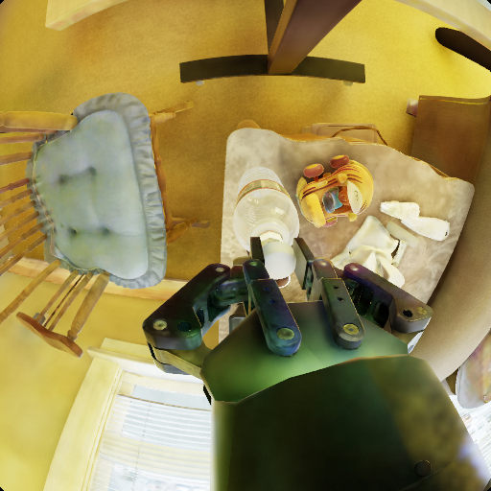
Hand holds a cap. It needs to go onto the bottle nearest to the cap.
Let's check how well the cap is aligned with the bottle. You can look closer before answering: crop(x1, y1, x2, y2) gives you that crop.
crop(240, 190, 340, 290)
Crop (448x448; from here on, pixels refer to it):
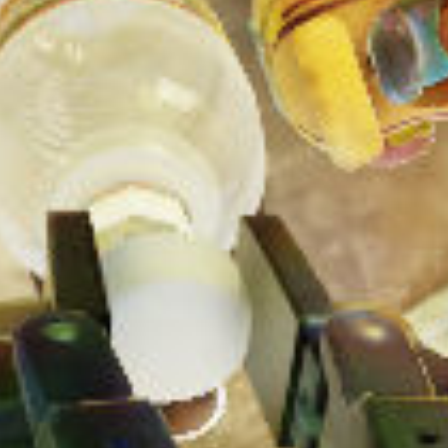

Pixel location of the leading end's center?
(160,301)

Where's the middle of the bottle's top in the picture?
(137,264)

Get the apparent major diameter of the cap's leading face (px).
169

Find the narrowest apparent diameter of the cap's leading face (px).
133

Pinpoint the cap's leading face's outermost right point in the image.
(243,285)

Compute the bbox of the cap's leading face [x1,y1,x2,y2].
[76, 230, 243, 365]

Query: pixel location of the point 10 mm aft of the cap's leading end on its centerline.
(168,340)

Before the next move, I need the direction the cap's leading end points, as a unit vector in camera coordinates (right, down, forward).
[-0.02, -0.57, 0.82]

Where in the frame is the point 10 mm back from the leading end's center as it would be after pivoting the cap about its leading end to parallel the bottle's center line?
(166,335)

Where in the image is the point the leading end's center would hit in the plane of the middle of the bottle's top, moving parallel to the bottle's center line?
(152,261)

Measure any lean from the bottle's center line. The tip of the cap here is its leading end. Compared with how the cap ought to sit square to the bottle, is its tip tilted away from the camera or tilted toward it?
Toward it

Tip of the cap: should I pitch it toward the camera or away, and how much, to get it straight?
Away, 6°
